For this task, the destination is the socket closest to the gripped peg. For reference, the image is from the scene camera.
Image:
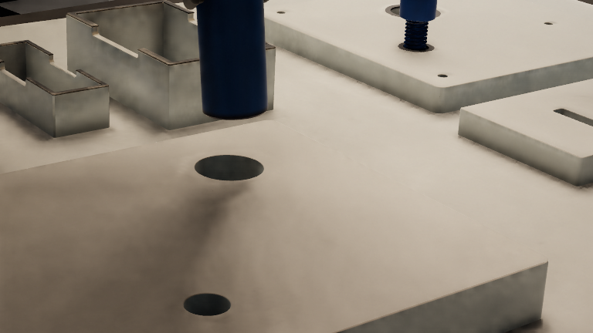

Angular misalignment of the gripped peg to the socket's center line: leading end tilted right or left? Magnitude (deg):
4.3° right
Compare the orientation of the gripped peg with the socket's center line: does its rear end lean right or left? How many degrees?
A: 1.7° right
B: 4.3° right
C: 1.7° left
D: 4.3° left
D
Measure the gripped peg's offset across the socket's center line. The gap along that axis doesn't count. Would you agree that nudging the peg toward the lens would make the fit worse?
Yes
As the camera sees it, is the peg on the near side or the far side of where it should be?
the near side
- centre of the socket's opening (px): (229, 167)
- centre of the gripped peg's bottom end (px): (235, 111)
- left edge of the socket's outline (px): (194, 166)
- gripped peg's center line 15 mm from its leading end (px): (232, 50)
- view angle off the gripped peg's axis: 74.1°
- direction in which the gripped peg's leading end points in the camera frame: [0.03, 0.95, 0.32]
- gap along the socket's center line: 16.6 mm
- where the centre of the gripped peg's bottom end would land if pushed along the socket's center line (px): (233, 174)
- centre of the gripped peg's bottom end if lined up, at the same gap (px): (230, 104)
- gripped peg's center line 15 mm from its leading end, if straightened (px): (237, 51)
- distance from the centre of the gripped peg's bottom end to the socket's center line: 5.2 mm
